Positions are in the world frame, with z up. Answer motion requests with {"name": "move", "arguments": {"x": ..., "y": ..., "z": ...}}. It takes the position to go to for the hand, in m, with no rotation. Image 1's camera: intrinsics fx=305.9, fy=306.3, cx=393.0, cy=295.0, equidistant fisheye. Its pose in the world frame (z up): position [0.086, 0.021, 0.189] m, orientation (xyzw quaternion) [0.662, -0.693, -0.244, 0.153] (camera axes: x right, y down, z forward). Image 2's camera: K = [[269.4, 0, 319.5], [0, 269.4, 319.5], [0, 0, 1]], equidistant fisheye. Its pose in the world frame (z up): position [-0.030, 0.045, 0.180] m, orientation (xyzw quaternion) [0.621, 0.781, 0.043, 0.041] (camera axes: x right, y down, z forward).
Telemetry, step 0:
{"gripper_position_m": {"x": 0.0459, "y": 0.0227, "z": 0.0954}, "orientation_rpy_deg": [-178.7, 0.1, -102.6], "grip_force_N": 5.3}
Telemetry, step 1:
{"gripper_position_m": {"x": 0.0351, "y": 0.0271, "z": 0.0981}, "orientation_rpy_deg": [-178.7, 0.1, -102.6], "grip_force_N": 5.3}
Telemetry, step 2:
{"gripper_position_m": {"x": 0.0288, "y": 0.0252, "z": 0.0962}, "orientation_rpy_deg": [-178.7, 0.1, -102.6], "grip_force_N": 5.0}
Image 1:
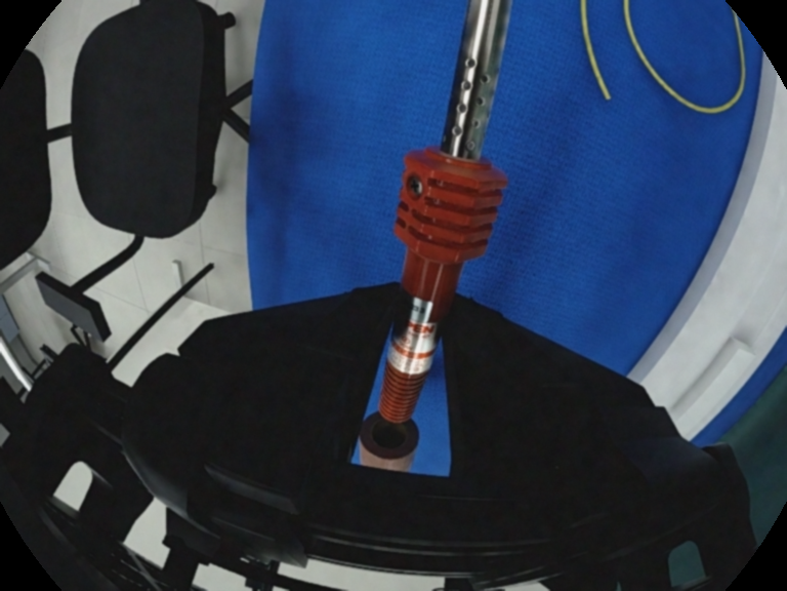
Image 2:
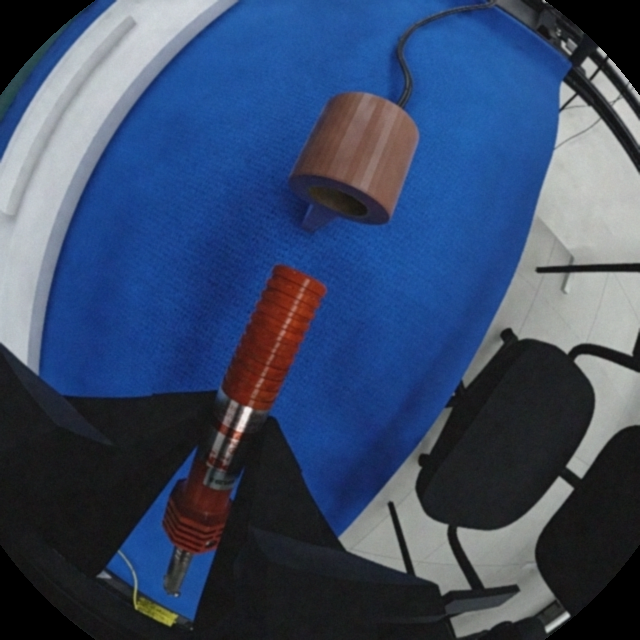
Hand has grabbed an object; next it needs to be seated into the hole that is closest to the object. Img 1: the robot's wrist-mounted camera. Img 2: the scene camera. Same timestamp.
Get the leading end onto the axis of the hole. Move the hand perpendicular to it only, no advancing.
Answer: {"name": "move", "arguments": {"x": 0.0291, "y": 0.0271, "z": 0.0962}}

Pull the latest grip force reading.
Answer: 5.0 N

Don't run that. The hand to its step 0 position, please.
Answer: {"name": "move", "arguments": {"x": 0.0459, "y": 0.0227, "z": 0.0954}}

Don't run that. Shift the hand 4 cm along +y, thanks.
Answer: {"name": "move", "arguments": {"x": 0.0288, "y": 0.0652, "z": 0.0962}}
